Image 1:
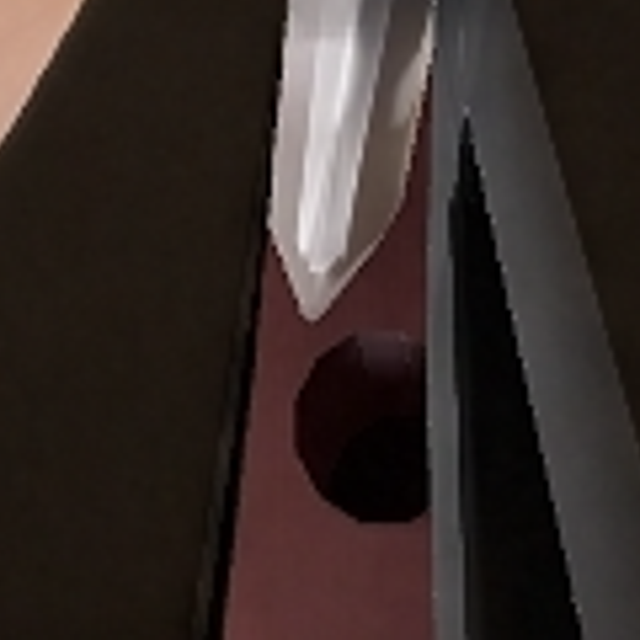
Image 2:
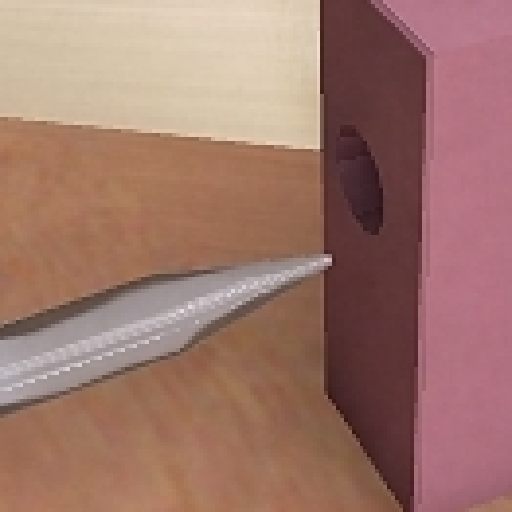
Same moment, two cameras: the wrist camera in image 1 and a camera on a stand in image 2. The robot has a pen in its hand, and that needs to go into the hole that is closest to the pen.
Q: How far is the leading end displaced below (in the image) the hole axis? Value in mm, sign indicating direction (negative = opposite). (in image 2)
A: 6.3
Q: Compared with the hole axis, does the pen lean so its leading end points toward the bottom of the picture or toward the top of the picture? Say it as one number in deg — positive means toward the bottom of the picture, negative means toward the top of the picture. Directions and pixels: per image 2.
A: -2.8
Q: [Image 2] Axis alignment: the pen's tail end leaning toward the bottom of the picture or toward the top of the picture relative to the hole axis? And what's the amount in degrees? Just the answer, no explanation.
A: 2.8 deg down
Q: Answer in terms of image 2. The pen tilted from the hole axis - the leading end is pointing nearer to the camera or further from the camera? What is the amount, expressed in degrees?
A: 13.6 deg nearer
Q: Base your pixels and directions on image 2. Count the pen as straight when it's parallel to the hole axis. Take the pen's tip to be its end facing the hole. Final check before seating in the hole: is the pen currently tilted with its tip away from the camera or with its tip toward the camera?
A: It is tilted with its tip 13.6° toward the camera.
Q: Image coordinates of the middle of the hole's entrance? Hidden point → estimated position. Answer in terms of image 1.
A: (381, 425)
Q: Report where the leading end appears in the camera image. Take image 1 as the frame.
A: (311, 313)
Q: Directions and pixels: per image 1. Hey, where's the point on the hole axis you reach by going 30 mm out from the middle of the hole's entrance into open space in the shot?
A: (343, 296)
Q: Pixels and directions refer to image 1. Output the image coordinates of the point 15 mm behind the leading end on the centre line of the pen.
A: (328, 191)
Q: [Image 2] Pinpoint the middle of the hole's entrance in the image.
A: (359, 179)
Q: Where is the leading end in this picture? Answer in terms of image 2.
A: (330, 258)
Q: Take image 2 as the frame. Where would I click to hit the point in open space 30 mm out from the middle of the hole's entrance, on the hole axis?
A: (50, 265)
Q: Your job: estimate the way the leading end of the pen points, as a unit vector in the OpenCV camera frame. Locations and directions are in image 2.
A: [0.95, -0.32, 0.07]
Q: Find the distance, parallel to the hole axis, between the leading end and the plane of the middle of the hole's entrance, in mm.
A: 4.7 mm
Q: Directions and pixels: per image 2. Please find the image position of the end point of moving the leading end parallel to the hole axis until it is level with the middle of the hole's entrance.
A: (376, 245)
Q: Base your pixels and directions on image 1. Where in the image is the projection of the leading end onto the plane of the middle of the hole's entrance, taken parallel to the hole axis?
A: (318, 332)
